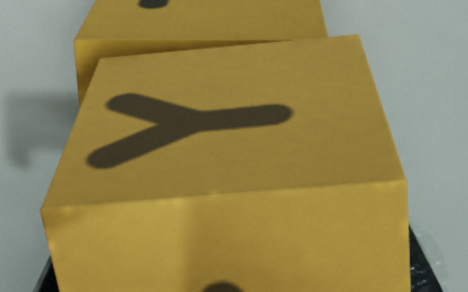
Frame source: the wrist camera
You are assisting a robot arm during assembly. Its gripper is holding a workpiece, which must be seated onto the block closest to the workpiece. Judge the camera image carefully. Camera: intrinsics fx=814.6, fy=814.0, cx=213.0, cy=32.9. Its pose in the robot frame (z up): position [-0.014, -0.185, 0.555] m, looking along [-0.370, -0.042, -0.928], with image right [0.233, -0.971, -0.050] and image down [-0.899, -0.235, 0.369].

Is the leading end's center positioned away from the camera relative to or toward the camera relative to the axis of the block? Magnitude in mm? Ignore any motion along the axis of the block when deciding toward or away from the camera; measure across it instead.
Toward, 0.7 mm
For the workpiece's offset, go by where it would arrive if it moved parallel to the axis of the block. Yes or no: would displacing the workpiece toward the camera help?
No
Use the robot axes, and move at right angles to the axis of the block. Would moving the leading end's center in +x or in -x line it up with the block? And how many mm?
-x, 2.0 mm
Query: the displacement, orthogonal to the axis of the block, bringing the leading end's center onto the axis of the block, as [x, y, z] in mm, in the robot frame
[-2.0, 7.5, 0.0]
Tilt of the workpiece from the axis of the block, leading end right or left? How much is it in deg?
Left, 1°
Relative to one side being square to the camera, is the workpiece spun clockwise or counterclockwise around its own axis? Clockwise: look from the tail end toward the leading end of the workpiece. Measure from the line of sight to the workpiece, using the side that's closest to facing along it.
Counterclockwise
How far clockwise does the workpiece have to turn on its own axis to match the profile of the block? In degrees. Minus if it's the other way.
6
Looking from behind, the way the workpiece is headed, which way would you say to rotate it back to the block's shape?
Clockwise.
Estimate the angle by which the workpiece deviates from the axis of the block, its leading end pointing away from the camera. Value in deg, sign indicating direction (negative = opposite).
-1
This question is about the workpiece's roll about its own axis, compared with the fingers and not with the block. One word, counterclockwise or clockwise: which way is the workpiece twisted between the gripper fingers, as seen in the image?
counterclockwise
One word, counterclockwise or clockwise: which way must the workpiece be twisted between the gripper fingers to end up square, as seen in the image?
clockwise
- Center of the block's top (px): (203, 152)
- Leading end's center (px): (241, 157)
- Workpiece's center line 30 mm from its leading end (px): (240, 253)
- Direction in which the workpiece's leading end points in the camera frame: [0.04, -0.39, 0.92]
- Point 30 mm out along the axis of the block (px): (192, 242)
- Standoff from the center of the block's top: 2.0 mm
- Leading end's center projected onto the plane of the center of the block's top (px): (241, 152)
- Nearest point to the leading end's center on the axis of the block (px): (202, 157)
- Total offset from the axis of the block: 7.8 mm
